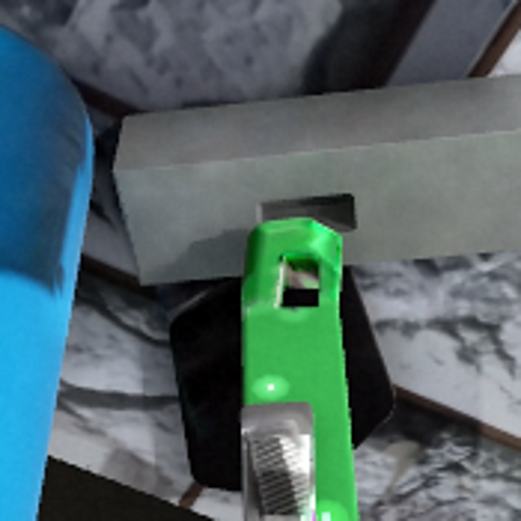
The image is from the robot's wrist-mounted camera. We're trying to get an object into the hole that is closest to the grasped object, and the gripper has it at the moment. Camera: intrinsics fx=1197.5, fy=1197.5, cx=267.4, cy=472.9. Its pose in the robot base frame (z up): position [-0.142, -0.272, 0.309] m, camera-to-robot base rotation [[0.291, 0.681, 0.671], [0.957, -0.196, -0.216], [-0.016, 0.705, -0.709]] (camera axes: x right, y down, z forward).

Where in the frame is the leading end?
(292, 231)

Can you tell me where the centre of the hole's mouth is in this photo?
(306, 216)

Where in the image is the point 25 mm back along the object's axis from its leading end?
(293, 291)

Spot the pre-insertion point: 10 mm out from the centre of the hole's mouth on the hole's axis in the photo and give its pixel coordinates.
(306, 237)

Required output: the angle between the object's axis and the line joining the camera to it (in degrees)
37

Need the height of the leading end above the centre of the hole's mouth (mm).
7

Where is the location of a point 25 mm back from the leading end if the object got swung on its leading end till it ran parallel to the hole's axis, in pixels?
(292, 287)

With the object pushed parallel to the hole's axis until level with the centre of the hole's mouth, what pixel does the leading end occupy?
(292, 217)

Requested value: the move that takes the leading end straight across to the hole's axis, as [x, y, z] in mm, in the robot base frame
[0.9, 3.7, 0.0]

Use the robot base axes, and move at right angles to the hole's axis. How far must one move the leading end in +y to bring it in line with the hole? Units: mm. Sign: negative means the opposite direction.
4

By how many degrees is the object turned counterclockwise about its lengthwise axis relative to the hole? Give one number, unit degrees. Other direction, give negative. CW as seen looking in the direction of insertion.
-6

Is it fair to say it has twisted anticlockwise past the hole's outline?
No

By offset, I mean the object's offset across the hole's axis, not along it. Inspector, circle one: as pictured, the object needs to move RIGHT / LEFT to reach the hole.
Right

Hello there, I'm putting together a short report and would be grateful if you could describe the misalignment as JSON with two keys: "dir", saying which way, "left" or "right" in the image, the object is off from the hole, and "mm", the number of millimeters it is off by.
{"dir": "left", "mm": 4}

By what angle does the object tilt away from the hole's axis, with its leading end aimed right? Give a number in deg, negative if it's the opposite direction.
0

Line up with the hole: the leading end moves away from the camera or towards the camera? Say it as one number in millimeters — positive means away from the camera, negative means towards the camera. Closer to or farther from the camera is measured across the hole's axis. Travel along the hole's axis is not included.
0

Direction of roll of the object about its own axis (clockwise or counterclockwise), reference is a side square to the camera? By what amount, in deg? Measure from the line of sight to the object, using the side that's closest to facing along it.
1 deg clockwise

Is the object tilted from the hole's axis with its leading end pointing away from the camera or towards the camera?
towards
